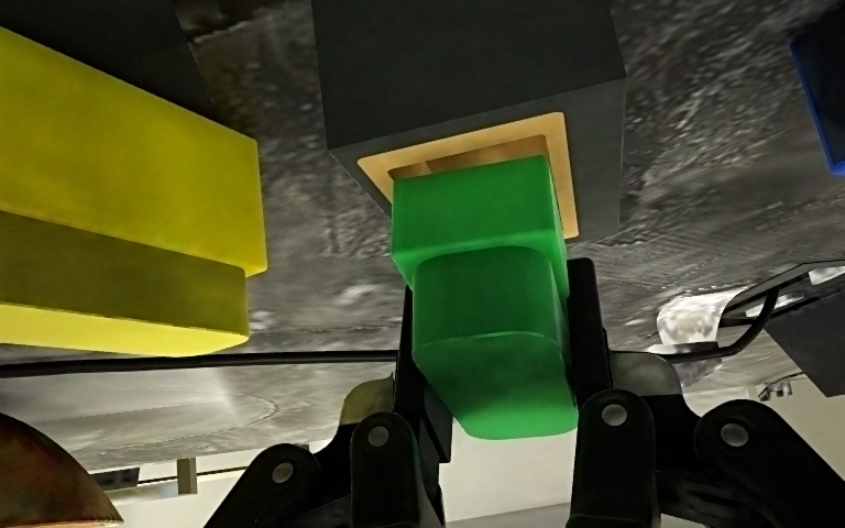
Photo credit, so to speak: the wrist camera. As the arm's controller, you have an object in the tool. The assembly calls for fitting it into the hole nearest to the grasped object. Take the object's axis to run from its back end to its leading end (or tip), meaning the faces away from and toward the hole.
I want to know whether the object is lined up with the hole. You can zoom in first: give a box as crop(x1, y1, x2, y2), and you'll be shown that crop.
crop(170, 30, 620, 480)
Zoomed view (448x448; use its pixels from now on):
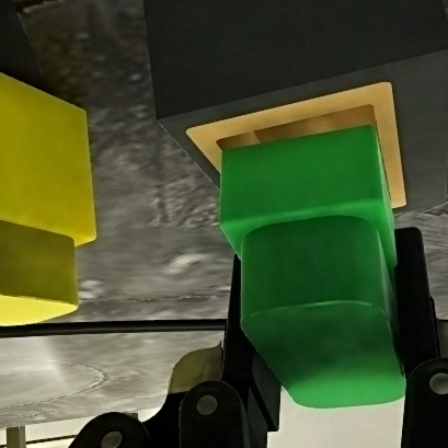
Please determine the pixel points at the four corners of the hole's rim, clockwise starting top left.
(214, 140), (372, 103), (391, 200), (278, 223)
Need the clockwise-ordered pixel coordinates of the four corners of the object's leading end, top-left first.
(219, 149), (374, 123), (404, 271), (289, 285)
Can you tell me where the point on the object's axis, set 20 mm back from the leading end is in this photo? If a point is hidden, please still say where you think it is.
(329, 295)
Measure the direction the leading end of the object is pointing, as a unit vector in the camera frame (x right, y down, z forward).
[0.00, -0.86, 0.52]
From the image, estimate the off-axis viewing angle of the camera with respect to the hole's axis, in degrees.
70
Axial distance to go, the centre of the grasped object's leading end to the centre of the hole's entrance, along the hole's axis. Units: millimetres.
11.1 mm
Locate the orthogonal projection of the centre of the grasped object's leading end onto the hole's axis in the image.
(324, 218)
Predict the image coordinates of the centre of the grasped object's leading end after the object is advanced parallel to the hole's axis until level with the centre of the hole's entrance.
(316, 174)
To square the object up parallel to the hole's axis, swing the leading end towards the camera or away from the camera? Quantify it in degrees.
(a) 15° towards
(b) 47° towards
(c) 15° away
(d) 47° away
a
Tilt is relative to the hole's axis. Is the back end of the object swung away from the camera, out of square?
No
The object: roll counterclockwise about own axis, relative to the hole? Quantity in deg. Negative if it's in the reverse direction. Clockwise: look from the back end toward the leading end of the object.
1
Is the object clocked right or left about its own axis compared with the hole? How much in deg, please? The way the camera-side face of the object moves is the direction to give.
1° left
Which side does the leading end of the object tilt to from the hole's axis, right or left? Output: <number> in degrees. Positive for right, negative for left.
6
